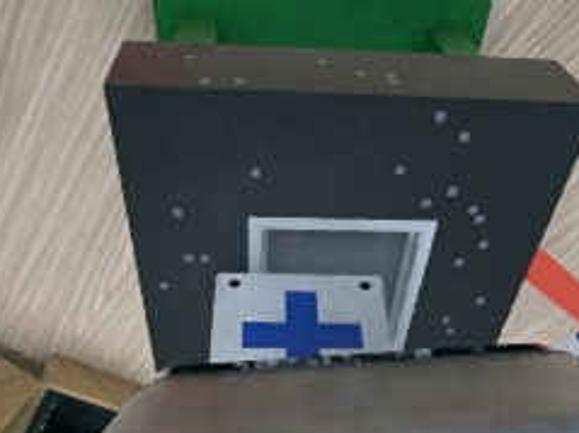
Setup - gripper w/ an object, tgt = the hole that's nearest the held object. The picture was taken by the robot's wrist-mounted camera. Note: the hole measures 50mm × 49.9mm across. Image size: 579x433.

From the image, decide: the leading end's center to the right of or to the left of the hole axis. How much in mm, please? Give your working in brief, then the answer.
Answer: Leading end at [295, 324], hole at [334, 295]
Gap along the axis ≈ 14.5 mm
Pushed straight in, it lands at [293, 296]
Its miss has a component of 40.5 px to the left
Scale that way ≈ 2.93 px/mm
Offset = 40.5 / 2.93 = 13.8 mm
Answer: Left, 13.8 mm
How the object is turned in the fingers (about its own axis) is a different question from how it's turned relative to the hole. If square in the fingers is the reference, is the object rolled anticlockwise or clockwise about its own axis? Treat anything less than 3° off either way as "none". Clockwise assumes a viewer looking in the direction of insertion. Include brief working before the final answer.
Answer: Across its leading end, its midline runs from [221, 323] to [369, 325]
Square in the fingers, that would run from [221, 323] to [369, 326]
So it's rolled about 1° anticlockwise
Answer: none
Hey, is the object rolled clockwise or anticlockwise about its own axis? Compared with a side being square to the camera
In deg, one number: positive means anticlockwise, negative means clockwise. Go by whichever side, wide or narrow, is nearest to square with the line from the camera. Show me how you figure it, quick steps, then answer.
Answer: Across its leading end, its midline runs from [221, 323] to [369, 325]
Square to the camera, that would run from [221, 327] to [369, 322]
So it's rolled about 4° clockwise
Answer: -4
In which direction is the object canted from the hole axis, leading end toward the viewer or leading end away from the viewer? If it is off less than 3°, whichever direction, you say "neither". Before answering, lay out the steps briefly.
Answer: Leading end at [295, 324]
10 mm back along its center line: [296, 349]
If it were straight, that would be at [297, 346]
The difference has a component of 3.2 px away from the viewer
At about 2.31 px/mm, that's 3.2 / 2.31 = 1.4 mm
Its tail end leans asin(1.4 / 10) = 8° that way, so its leading end points toward the viewer
Answer: Toward
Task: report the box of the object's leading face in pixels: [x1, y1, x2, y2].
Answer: [216, 269, 382, 368]
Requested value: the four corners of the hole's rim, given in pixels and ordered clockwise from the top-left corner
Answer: [261, 229], [421, 232], [392, 348], [260, 347]
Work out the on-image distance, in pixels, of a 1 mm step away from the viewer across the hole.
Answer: 2.3
